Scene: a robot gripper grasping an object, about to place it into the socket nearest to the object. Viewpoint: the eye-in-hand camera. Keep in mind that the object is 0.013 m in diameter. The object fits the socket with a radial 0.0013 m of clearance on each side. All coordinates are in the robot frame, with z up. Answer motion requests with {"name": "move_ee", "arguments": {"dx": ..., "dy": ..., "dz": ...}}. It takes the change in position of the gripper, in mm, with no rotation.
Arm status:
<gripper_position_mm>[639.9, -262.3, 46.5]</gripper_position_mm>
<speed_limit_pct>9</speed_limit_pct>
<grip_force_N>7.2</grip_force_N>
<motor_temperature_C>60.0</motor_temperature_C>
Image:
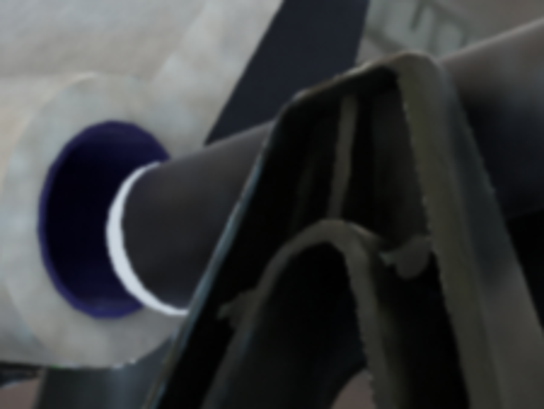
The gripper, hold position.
{"name": "move_ee", "arguments": {"dx": 0.0, "dy": 0.0, "dz": 0.0}}
